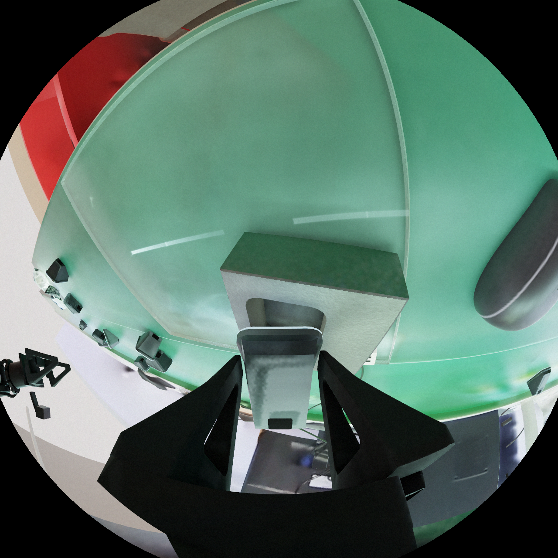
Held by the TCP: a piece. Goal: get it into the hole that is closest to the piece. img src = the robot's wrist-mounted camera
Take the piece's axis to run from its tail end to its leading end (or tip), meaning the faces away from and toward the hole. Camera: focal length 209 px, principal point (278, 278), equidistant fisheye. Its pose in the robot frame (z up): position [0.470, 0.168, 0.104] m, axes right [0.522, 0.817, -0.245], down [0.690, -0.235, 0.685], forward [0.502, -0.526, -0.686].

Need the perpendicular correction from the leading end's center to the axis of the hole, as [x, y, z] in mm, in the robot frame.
[-2.5, 2.2, 0.0]
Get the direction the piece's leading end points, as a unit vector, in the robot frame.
[-0.13, -0.21, -0.97]
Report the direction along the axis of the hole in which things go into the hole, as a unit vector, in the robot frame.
[0.00, 0.00, -1.00]
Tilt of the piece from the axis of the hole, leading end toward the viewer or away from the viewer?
away
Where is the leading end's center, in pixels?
(279, 355)
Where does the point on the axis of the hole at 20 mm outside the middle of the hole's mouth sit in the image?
(277, 365)
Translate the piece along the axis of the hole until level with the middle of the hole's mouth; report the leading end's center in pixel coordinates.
(284, 339)
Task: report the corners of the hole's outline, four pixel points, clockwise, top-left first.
(242, 294), (329, 309), (313, 364), (257, 353)
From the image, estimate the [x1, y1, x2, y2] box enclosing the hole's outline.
[242, 294, 329, 364]
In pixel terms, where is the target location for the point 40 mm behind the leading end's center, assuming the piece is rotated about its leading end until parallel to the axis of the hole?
(261, 416)
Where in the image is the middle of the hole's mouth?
(285, 337)
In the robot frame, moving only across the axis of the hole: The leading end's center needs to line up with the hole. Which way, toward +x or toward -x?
-x
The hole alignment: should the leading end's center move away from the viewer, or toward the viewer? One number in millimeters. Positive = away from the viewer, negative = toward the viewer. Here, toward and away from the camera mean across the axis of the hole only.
-3.4
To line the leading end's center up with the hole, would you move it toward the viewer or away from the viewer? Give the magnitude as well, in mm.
toward, 3.4 mm
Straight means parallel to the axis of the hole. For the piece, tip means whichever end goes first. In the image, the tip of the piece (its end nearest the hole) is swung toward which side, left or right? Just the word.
left
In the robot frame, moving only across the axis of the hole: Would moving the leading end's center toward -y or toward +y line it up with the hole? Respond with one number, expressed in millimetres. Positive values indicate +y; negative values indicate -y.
+2.2
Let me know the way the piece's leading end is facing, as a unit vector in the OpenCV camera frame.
[0.00, -0.71, 0.71]
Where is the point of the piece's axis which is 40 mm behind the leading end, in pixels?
(280, 419)
